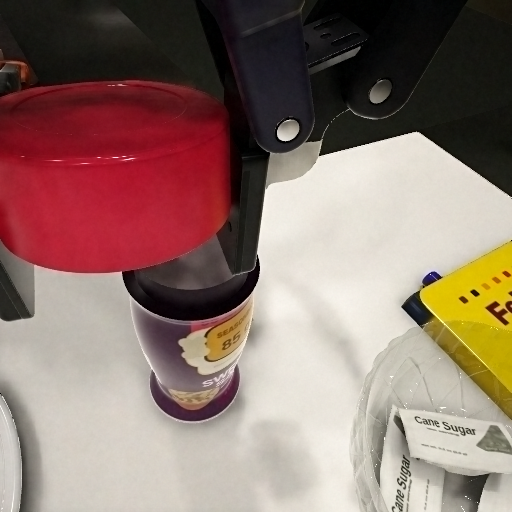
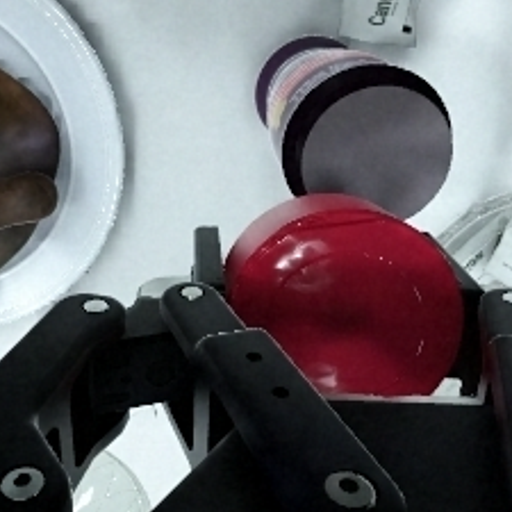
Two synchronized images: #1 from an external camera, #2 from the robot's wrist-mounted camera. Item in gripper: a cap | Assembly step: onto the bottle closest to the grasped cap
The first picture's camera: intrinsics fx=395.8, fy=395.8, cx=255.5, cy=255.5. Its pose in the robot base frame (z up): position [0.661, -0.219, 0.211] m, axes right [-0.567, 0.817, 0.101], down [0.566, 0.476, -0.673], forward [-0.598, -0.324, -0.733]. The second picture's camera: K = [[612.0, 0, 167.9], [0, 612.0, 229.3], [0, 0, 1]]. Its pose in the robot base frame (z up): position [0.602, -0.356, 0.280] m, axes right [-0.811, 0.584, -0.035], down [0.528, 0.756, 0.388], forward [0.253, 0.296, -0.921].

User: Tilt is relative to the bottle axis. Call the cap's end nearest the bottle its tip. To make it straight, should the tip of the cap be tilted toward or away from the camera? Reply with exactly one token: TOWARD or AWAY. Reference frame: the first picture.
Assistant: AWAY
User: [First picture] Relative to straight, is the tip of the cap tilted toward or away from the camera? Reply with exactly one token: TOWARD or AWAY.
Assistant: TOWARD
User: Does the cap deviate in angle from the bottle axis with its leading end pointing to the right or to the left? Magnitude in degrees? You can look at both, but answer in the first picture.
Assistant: 1 degree right
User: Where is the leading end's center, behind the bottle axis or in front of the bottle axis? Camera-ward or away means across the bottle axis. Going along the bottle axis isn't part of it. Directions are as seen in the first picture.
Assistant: In front
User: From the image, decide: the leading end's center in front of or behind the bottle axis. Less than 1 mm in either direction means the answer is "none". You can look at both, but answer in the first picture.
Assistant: In front
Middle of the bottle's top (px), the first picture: (192, 241)
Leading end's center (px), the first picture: (122, 205)
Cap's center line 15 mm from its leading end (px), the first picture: (110, 141)
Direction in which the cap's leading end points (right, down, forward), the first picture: [-0.04, 0.80, 0.60]
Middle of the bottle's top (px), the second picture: (376, 160)
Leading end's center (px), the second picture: (321, 295)
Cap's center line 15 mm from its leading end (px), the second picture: (336, 316)
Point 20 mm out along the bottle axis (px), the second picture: (398, 183)
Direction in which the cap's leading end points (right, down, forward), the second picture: [0.03, -0.20, 0.98]
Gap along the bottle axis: 39 mm
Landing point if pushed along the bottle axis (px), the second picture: (296, 231)
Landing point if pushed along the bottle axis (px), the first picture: (141, 304)
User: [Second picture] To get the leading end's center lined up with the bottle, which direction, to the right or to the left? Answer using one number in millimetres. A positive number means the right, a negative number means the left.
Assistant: 21
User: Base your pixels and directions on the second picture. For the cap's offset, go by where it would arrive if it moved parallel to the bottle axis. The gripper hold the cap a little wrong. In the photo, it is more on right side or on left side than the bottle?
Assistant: Left side
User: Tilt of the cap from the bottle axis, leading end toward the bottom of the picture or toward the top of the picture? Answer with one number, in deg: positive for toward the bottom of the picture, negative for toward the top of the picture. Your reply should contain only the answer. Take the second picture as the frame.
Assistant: 11
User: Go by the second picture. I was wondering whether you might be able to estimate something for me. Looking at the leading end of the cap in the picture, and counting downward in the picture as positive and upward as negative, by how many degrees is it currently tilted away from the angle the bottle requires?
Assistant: +11°
